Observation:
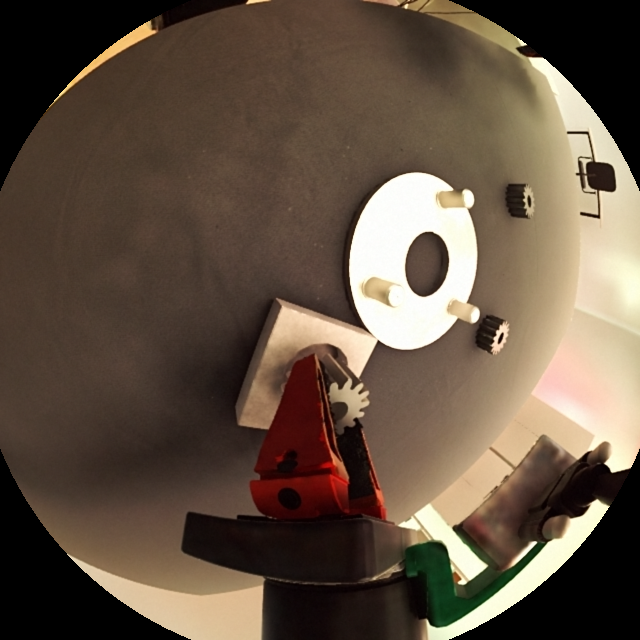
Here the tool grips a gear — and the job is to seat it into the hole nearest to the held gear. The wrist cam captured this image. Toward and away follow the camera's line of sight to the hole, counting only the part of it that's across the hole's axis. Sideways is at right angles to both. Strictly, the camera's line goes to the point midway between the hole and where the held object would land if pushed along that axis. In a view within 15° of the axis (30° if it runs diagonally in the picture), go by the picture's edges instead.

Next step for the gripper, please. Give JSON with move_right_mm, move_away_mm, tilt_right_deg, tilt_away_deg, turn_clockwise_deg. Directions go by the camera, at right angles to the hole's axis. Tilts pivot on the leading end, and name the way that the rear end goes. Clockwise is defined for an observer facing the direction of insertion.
{"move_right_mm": 3.6, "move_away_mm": 0.4, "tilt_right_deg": 0, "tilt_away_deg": -4, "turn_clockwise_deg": 0}
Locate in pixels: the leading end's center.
[315, 384]
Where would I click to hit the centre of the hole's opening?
[316, 375]
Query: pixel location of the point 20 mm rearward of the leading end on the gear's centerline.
[329, 406]
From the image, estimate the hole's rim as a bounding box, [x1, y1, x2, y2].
[282, 343, 348, 403]
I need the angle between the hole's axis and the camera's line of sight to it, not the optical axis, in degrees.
38°
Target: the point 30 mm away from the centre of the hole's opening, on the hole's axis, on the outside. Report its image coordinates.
[337, 404]
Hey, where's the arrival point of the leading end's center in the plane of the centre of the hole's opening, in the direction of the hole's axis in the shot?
[311, 378]
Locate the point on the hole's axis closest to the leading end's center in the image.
[321, 381]
